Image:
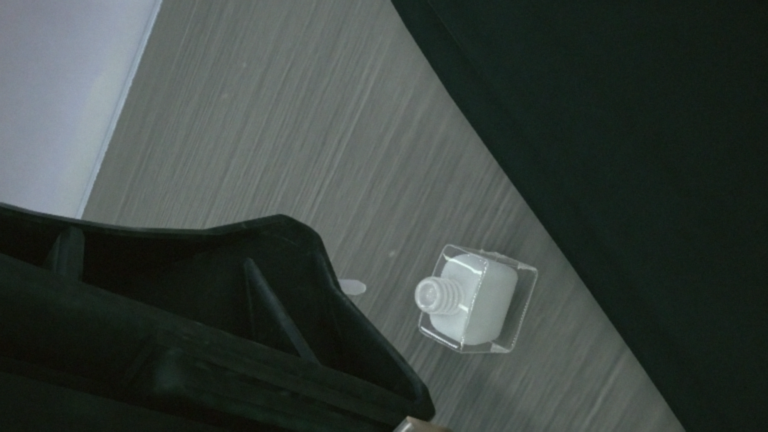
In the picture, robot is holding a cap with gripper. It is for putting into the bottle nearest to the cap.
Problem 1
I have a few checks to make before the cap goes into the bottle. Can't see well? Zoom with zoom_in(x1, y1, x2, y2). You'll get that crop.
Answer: zoom_in(350, 220, 490, 360)
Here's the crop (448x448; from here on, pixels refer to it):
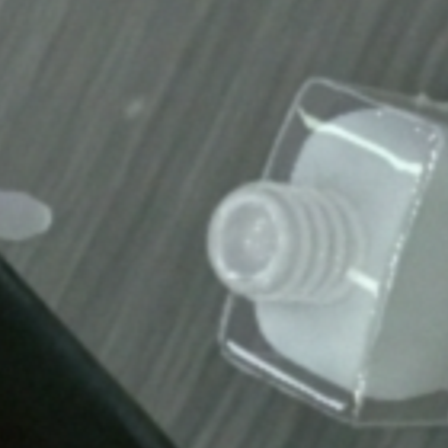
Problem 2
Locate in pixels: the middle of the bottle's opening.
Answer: (244, 239)
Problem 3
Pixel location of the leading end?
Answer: (42, 218)
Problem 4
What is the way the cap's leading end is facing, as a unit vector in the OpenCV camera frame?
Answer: [0.64, 0.14, 0.76]
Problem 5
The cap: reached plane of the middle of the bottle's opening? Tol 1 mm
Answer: No
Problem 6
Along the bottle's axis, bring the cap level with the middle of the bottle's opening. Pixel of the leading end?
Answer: (221, 235)
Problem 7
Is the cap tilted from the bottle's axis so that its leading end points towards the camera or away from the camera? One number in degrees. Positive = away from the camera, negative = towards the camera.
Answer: +3.5
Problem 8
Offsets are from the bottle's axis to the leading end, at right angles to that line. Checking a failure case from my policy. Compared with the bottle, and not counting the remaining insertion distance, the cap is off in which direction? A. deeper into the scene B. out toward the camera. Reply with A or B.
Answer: A
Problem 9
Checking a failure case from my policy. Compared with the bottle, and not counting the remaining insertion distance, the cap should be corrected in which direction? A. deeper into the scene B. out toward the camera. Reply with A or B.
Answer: B
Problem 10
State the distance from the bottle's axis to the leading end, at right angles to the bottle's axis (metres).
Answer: 0.003 m
